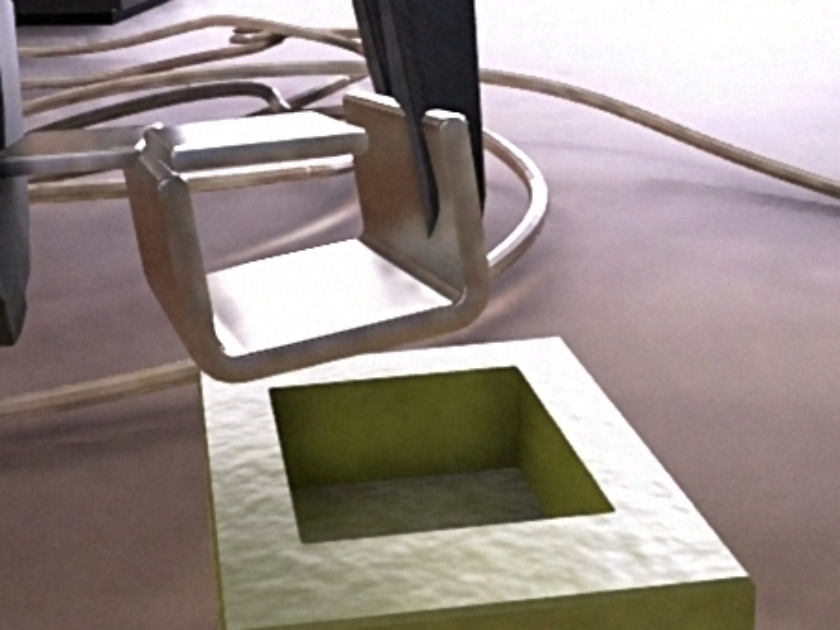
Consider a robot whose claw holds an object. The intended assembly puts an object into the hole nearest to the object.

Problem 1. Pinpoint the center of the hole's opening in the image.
(423, 443)

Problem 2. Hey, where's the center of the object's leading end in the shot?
(308, 315)

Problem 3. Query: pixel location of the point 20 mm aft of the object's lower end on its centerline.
(269, 105)

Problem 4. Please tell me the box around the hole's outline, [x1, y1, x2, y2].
[267, 364, 617, 544]

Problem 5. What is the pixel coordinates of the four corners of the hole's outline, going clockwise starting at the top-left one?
(267, 387), (517, 364), (617, 512), (300, 544)

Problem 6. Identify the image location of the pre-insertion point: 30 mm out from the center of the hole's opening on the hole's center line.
(413, 136)

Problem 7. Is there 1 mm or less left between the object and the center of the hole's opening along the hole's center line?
no

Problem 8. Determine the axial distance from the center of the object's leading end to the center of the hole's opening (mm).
13.1 mm

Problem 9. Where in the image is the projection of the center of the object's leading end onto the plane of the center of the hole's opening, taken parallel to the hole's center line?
(314, 443)

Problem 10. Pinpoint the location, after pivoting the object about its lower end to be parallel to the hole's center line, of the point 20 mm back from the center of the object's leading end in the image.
(296, 105)

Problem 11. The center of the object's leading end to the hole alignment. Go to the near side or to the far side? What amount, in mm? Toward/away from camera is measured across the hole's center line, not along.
near side, 0.6 mm

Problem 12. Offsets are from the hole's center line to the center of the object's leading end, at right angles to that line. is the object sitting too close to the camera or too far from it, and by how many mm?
too far from the camera, 0.6 mm

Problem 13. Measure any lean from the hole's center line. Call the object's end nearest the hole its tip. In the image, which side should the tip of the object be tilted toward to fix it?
Left

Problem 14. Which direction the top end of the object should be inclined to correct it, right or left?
It should be inclined to the right.

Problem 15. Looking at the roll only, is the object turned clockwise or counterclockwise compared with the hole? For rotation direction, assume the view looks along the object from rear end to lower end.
counterclockwise

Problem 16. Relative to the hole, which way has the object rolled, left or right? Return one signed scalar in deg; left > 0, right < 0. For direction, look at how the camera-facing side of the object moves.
-8

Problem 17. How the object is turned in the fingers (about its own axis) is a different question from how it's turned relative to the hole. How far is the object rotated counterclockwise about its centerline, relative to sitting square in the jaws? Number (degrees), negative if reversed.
9

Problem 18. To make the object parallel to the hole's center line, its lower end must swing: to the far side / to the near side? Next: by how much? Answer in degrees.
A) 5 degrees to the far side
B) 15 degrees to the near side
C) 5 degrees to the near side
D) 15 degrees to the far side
A

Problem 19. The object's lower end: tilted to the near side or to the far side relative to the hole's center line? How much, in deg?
near side, 5 degrees

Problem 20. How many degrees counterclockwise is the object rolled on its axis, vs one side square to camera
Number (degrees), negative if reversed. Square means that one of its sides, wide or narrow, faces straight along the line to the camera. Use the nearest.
11
